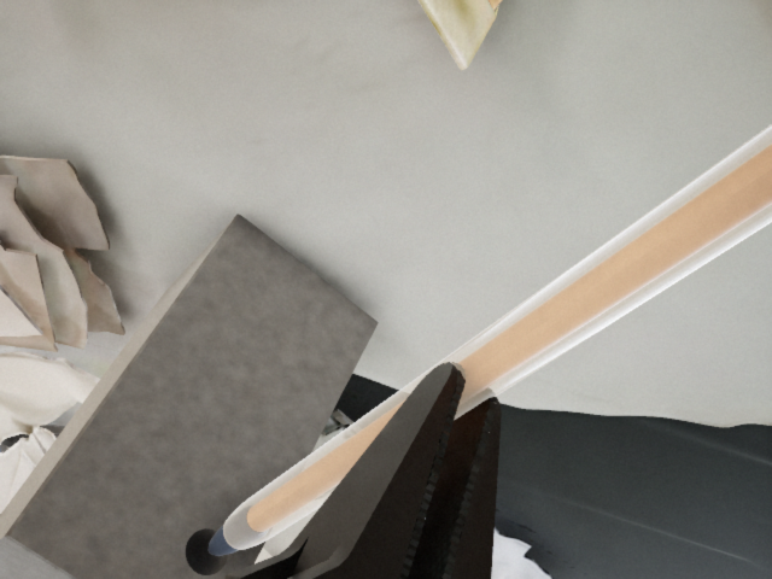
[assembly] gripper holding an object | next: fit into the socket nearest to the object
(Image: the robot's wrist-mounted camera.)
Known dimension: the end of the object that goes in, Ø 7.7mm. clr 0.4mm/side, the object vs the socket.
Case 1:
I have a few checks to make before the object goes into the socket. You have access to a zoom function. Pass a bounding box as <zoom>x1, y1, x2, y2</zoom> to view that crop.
<zoom>150, 419, 310, 579</zoom>
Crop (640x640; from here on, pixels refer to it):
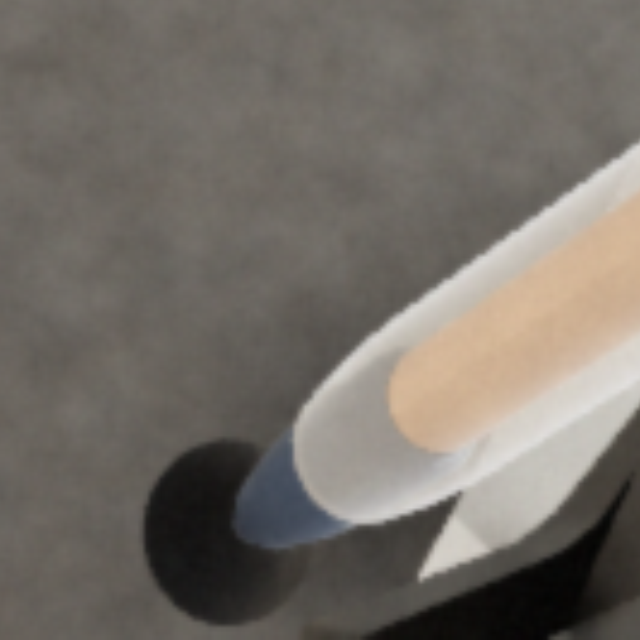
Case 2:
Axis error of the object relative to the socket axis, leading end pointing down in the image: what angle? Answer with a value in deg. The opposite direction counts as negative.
+6
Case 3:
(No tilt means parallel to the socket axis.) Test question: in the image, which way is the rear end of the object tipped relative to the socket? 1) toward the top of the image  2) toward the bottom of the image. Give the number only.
1
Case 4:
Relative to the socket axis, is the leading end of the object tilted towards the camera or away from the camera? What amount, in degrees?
6° towards
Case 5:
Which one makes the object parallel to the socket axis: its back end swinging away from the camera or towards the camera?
towards
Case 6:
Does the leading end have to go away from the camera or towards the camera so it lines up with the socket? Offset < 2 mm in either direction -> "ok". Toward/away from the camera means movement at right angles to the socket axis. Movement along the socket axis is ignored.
ok
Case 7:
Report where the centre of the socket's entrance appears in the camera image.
x=229, y=531
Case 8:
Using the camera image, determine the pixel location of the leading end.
x=248, y=525
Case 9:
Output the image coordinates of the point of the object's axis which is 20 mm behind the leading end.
x=451, y=389
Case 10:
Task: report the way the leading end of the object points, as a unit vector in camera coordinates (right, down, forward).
[-0.57, 0.49, 0.66]
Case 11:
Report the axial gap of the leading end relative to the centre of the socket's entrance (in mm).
2.9
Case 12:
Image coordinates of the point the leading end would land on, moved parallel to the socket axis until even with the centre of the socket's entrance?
x=224, y=535
